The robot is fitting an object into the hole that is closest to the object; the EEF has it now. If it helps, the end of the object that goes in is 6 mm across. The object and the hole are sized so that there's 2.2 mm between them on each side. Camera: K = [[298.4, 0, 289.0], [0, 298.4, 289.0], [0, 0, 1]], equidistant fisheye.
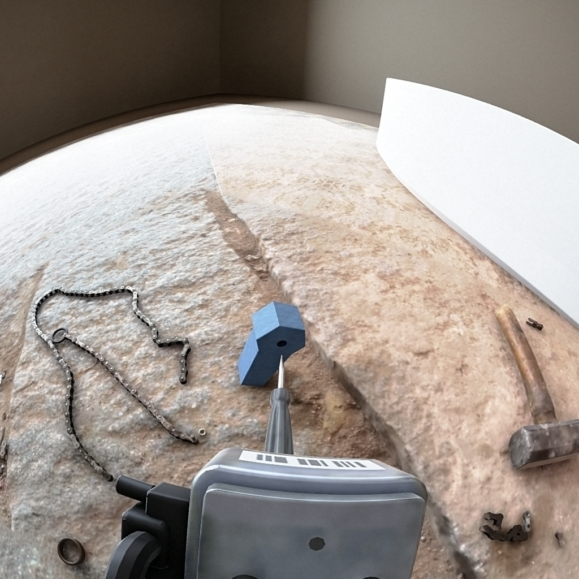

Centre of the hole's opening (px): (281, 343)
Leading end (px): (281, 356)
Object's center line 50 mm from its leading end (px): (280, 392)
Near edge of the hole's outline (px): (281, 340)
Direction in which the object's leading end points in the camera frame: [0.00, -0.42, 0.91]
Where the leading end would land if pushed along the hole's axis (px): (279, 345)
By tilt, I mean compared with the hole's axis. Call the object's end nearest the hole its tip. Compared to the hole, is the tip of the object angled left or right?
Right.
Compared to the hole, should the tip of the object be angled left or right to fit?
Left.
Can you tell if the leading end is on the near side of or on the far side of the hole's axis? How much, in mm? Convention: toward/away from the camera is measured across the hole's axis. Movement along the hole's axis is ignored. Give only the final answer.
Far side, 1 mm
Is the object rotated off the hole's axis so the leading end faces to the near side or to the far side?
Far side
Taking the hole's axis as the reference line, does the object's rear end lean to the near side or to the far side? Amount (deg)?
Near side, 20°
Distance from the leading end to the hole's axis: 3 mm
